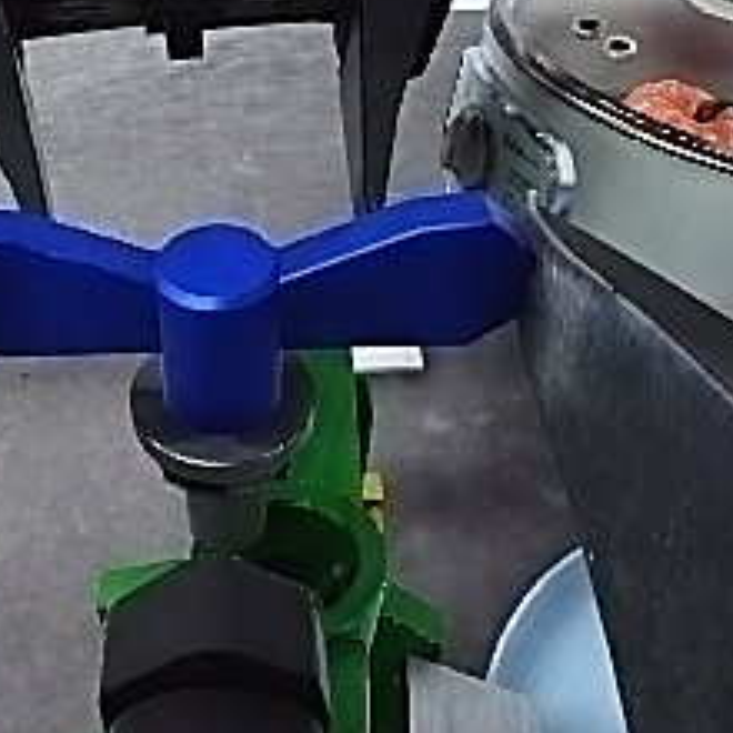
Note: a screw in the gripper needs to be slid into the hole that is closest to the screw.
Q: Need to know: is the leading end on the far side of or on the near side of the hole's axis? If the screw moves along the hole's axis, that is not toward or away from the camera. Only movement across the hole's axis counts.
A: far side
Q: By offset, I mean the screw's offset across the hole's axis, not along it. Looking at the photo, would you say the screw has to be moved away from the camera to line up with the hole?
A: No
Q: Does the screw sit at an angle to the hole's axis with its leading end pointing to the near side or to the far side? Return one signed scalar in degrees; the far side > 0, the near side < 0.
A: +1
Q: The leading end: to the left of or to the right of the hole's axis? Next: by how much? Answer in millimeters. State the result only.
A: 9.5 mm left
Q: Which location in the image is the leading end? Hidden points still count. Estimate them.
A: (226, 524)
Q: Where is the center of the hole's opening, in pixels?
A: (289, 555)
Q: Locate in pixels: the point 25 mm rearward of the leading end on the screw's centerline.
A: (223, 418)
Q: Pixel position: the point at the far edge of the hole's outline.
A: (288, 502)
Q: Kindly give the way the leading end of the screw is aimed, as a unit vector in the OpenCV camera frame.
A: [0.07, 0.69, 0.72]
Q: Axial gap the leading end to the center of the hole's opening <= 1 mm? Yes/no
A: yes
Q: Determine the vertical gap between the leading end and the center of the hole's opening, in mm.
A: 0.7
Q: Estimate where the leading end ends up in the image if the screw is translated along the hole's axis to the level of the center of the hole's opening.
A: (227, 526)
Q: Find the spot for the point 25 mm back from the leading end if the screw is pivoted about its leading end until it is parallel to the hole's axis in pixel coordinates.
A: (223, 416)
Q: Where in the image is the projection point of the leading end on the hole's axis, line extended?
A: (289, 553)
